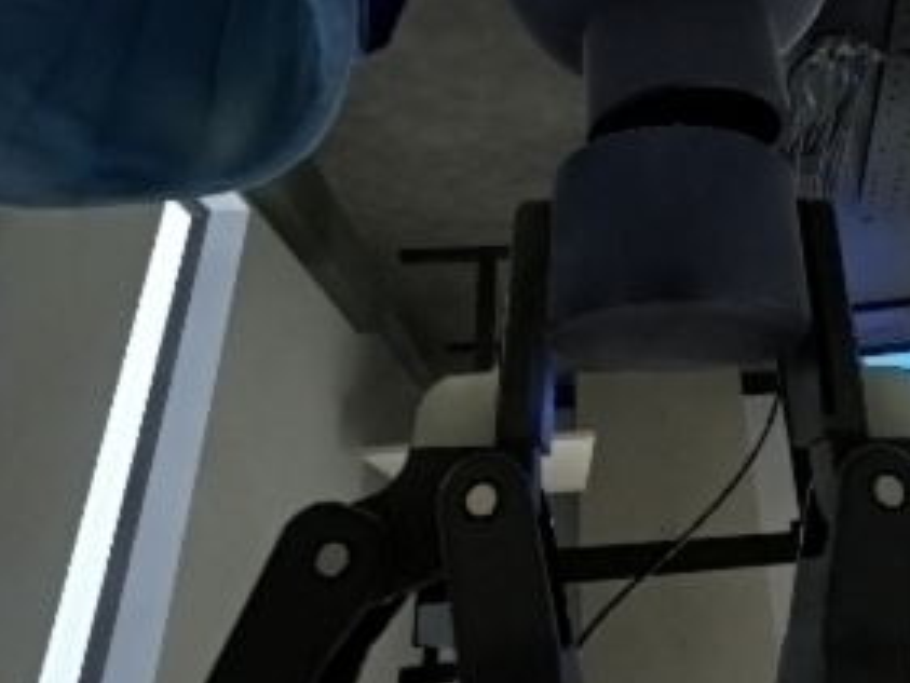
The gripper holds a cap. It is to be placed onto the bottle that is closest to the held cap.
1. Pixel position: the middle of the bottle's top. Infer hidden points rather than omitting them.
(690, 138)

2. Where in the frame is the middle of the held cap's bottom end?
(672, 185)

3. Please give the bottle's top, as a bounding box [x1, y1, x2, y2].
[586, 80, 793, 184]

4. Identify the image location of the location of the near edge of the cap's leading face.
(663, 122)

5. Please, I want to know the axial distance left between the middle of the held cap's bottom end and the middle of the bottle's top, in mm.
7.1 mm

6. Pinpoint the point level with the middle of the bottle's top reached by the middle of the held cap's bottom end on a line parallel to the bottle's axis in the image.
(668, 150)

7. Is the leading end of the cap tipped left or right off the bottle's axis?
right

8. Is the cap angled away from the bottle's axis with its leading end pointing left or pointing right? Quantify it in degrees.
right, 4°

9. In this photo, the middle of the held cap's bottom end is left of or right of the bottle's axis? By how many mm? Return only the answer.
left, 4.1 mm

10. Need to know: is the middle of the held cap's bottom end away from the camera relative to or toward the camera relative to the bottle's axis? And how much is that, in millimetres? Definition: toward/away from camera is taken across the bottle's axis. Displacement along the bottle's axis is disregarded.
away, 3.3 mm
